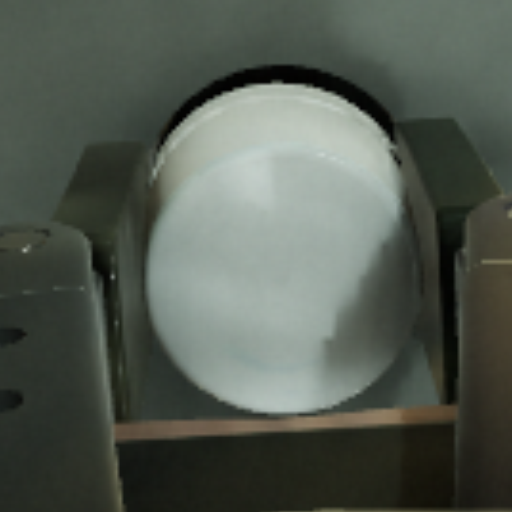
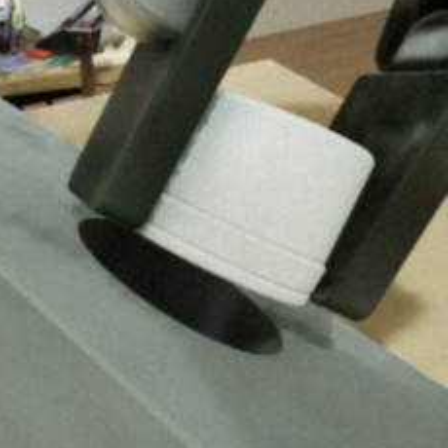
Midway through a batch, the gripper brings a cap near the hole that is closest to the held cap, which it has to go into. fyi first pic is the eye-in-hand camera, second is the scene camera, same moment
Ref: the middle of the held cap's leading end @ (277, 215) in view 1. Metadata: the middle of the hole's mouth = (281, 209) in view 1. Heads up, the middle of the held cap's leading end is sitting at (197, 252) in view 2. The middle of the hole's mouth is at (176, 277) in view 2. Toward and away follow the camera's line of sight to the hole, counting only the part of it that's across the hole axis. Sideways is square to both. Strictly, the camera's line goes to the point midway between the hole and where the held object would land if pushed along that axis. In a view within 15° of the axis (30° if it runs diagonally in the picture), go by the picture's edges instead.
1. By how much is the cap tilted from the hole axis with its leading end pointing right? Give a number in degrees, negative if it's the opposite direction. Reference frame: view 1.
-1

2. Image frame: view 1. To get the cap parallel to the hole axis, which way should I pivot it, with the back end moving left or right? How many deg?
left, 1°

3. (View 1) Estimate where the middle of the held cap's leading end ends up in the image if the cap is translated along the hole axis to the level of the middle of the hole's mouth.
(278, 208)

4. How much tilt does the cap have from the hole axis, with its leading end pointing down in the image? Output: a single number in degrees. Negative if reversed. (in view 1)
-8

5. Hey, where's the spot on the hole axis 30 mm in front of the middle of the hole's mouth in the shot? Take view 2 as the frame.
(287, 116)

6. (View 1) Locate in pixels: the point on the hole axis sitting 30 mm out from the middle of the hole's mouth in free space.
(281, 253)

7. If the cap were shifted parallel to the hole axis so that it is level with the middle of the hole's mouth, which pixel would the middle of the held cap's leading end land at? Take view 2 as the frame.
(179, 279)

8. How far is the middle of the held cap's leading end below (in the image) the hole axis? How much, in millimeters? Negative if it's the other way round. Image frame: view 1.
0

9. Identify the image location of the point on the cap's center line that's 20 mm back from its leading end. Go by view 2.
(261, 139)

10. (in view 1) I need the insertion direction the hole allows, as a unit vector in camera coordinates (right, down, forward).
[0.04, 0.02, 1.00]
